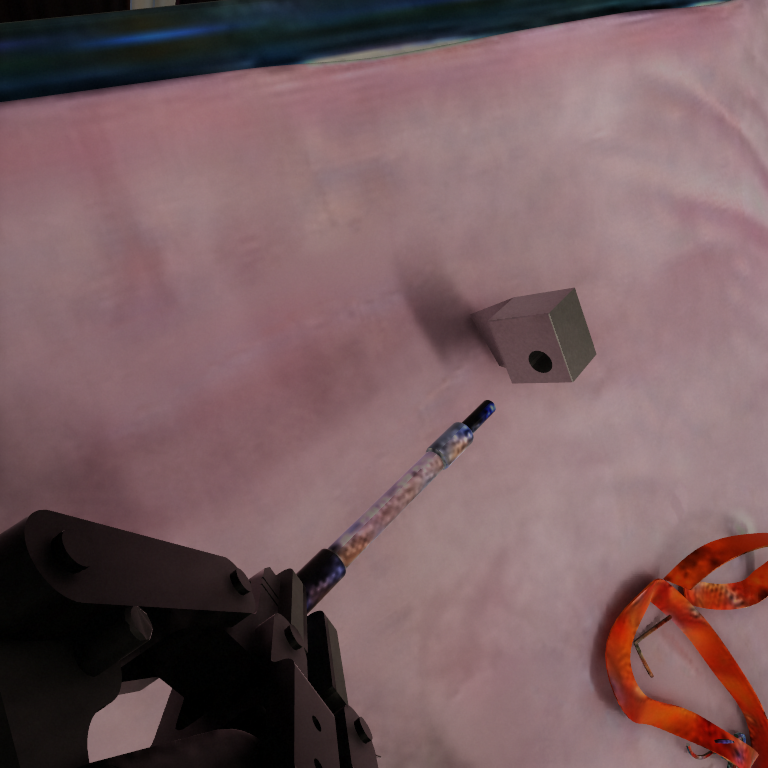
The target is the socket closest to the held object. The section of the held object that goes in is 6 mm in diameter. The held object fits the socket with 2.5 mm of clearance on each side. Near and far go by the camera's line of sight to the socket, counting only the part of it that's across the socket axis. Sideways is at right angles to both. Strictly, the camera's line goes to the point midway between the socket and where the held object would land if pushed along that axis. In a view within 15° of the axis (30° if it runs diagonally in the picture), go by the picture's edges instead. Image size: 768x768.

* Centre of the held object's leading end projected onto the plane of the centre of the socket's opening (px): [531, 361]
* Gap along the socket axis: 34.3 mm
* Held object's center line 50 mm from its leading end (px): [414, 481]

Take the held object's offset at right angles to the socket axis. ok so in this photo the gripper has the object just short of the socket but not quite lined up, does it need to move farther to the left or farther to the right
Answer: farther to the right

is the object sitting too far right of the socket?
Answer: no
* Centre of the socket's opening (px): [540, 361]

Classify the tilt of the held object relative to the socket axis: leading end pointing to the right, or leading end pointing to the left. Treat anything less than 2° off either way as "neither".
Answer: neither

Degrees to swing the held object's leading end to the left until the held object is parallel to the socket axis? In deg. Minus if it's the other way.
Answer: 1.1
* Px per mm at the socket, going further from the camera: 1.7
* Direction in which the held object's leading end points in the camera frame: [0.64, -0.51, 0.57]
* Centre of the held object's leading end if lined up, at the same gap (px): [499, 406]

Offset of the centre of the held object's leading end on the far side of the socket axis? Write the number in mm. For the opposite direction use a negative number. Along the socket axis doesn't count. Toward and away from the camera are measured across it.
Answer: 3.0

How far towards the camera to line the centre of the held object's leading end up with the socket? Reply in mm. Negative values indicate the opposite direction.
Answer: 3.0

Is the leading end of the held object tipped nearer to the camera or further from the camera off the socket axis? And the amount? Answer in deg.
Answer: Further, 0.8°
